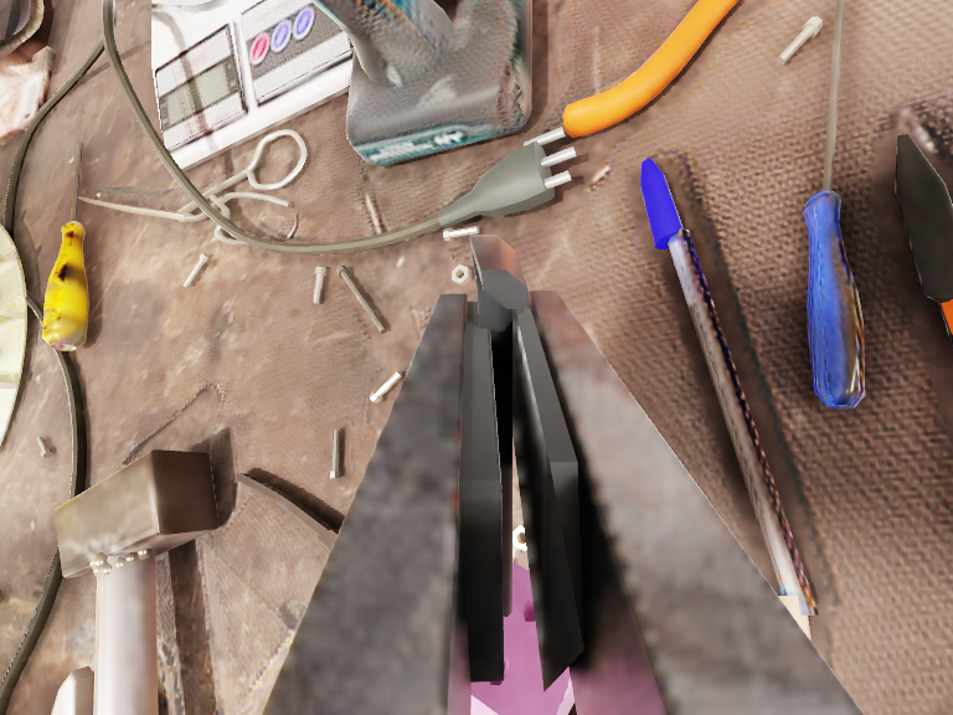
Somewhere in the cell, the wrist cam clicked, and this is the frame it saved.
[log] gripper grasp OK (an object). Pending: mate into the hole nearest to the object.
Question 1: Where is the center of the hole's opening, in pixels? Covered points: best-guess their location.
(498, 670)

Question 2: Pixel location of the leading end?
(508, 613)

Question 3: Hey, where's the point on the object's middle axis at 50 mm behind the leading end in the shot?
(496, 374)

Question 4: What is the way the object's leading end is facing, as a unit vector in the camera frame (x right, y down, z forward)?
[0.06, 0.88, 0.47]

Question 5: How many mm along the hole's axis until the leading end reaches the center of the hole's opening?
17.6 mm

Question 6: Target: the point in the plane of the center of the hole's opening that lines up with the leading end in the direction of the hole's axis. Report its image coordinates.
(496, 667)

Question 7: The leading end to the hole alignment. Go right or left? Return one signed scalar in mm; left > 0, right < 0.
-0.5

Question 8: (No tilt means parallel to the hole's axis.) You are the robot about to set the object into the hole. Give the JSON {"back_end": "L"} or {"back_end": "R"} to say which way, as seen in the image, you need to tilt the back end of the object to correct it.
{"back_end": "R"}

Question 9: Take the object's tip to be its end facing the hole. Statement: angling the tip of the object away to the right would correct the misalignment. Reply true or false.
false

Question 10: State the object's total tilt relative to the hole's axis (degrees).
10°

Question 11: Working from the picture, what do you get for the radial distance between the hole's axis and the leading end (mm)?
0.7 mm
